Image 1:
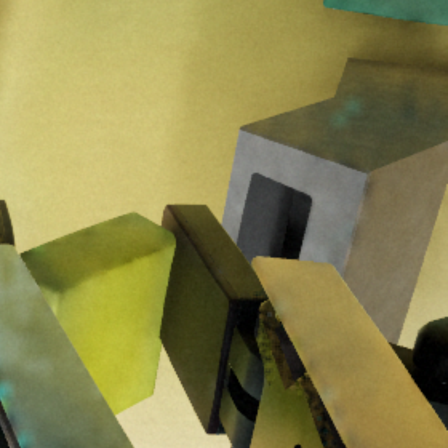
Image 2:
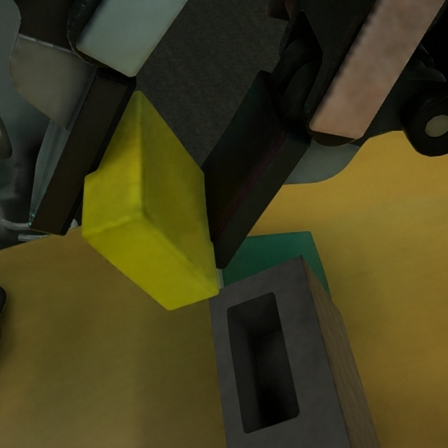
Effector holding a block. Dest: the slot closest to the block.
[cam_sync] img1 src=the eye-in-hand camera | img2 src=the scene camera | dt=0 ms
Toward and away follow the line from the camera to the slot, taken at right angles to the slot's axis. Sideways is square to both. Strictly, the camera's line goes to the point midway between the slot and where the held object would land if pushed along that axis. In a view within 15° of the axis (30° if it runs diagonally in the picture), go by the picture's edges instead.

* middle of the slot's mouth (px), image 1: (263, 264)
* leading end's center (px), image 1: (145, 303)
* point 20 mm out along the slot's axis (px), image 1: (199, 293)
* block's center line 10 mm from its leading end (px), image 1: (104, 323)
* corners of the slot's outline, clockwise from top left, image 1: (251, 170), (314, 194), (276, 354), (220, 325)
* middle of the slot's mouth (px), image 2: (259, 357)
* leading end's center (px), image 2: (190, 242)
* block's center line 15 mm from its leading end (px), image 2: (152, 200)
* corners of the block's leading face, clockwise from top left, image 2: (162, 195), (209, 176), (222, 297), (168, 317)
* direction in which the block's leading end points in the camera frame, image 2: [0.40, 0.60, 0.69]
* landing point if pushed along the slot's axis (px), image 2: (267, 332)
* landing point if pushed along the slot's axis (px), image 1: (283, 244)
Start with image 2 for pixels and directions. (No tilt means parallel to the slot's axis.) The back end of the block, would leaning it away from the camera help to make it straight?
Yes
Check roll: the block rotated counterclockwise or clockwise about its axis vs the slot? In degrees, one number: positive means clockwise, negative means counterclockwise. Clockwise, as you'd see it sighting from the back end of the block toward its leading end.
2
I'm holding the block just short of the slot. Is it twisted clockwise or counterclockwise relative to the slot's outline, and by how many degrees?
Clockwise, 2 degrees.
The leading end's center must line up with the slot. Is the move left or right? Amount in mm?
5.4 mm left
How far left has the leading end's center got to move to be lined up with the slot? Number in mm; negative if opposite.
5.4
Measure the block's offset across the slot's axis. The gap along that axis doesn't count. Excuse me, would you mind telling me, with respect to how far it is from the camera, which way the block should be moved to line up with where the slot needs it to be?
Nearer the camera
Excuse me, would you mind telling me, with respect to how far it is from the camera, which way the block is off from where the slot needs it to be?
Too far from the camera
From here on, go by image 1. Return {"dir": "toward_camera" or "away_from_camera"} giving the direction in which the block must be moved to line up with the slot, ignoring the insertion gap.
{"dir": "away_from_camera"}
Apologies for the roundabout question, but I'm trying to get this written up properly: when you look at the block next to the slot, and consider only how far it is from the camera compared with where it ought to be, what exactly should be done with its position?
Move it farther from the camera
